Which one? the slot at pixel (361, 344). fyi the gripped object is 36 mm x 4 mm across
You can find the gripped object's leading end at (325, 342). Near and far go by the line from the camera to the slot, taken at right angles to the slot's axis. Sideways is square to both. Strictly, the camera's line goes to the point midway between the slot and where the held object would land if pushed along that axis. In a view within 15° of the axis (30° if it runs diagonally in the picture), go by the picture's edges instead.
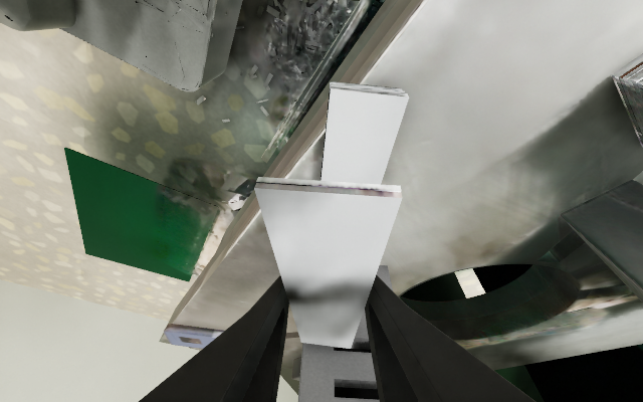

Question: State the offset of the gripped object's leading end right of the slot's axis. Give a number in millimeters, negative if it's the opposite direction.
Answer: -23.0

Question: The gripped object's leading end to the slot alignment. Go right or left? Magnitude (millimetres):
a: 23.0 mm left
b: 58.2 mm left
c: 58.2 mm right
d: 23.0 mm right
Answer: d

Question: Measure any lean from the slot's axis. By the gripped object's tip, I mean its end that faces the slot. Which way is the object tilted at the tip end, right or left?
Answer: Right

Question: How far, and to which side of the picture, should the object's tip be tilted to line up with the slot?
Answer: 2.8° to the left

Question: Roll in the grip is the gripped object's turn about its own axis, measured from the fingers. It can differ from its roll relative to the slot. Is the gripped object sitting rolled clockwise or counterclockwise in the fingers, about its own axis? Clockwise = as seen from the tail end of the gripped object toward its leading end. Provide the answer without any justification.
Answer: clockwise

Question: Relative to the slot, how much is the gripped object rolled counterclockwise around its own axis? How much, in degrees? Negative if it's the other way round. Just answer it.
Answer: -4.5

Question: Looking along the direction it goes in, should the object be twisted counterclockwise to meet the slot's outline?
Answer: Yes.

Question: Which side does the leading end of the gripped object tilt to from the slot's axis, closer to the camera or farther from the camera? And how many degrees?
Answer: 6.3° farther

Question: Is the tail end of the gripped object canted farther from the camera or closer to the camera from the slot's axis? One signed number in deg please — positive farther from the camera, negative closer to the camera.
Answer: -6.3

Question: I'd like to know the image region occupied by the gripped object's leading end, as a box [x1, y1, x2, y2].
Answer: [301, 336, 350, 348]

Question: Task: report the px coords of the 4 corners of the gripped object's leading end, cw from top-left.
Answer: (302, 336), (350, 342), (350, 348), (301, 342)

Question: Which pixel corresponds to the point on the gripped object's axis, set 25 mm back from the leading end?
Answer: (326, 332)

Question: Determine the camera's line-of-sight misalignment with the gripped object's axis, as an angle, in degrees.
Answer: 12.3

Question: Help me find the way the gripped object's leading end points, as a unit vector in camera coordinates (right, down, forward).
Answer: [0.01, 0.70, 0.71]

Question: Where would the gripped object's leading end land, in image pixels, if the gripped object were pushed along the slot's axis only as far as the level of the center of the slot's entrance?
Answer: (325, 343)
